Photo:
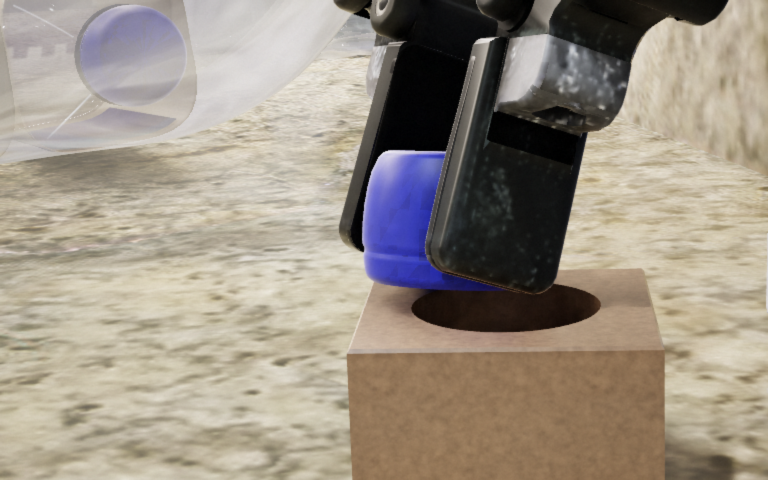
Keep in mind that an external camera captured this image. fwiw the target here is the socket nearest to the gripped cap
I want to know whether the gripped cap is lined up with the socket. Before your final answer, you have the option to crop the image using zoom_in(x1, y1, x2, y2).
zoom_in(308, 10, 768, 470)
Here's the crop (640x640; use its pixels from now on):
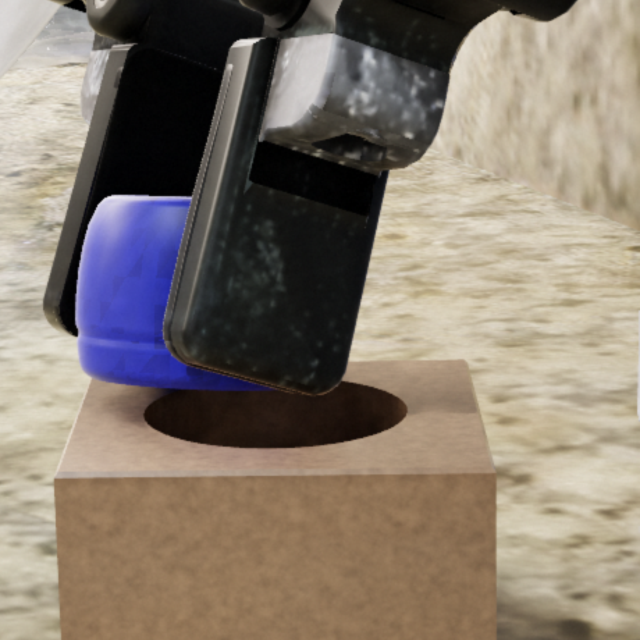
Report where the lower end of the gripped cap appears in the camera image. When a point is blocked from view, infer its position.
(200, 382)
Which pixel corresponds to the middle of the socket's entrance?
(274, 410)
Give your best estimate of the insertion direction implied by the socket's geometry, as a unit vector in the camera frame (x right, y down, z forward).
[0.04, 0.97, 0.23]
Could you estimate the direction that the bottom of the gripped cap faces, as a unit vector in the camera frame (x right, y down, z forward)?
[-0.02, 1.00, 0.08]
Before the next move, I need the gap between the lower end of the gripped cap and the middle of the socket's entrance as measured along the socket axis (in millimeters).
3.2
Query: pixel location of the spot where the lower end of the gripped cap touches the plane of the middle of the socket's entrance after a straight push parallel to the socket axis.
(201, 407)
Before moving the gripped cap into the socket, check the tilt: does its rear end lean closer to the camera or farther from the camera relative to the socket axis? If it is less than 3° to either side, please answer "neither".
farther
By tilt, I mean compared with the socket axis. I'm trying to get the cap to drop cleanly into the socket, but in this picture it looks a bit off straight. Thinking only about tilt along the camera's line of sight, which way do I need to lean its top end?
Toward the camera
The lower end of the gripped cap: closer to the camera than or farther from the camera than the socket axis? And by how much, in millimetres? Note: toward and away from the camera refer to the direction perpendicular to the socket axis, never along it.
2.6 mm farther
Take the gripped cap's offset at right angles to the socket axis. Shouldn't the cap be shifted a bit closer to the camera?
Yes
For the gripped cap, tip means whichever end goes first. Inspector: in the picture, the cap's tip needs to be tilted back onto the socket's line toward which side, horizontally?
Right
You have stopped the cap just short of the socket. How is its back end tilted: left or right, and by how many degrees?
Right, 3°
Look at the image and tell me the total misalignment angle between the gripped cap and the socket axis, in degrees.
10
